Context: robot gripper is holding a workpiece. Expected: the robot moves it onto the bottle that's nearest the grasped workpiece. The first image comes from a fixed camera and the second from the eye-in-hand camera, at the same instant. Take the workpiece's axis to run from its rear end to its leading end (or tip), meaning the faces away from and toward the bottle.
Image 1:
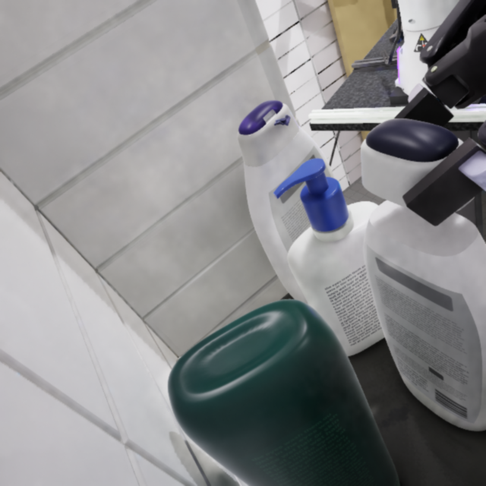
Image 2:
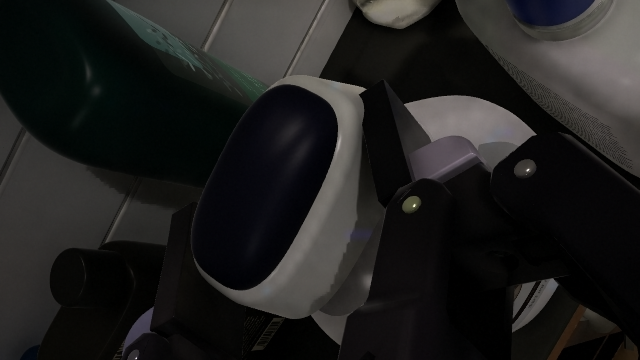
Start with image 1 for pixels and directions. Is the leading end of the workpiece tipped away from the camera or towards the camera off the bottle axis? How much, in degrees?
2 degrees towards
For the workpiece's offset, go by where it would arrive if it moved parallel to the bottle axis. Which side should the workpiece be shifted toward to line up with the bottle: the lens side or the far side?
the lens side
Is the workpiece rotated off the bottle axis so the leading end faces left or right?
Left
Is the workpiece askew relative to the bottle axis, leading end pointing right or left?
Left
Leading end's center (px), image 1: [414, 185]
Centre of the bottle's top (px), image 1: [419, 224]
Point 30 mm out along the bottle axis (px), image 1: [411, 182]
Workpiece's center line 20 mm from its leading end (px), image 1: [410, 152]
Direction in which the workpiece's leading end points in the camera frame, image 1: [0.35, 0.71, 0.61]
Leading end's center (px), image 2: [319, 201]
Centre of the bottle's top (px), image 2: [359, 212]
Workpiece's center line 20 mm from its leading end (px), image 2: [278, 190]
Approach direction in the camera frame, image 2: [0.49, 0.17, 0.86]
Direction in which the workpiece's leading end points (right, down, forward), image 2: [0.45, 0.14, 0.88]
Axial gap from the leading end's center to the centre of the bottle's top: 26.4 mm
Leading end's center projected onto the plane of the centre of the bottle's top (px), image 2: [365, 214]
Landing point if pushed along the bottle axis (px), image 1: [421, 221]
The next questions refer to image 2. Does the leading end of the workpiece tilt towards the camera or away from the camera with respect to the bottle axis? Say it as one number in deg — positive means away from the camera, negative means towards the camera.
2
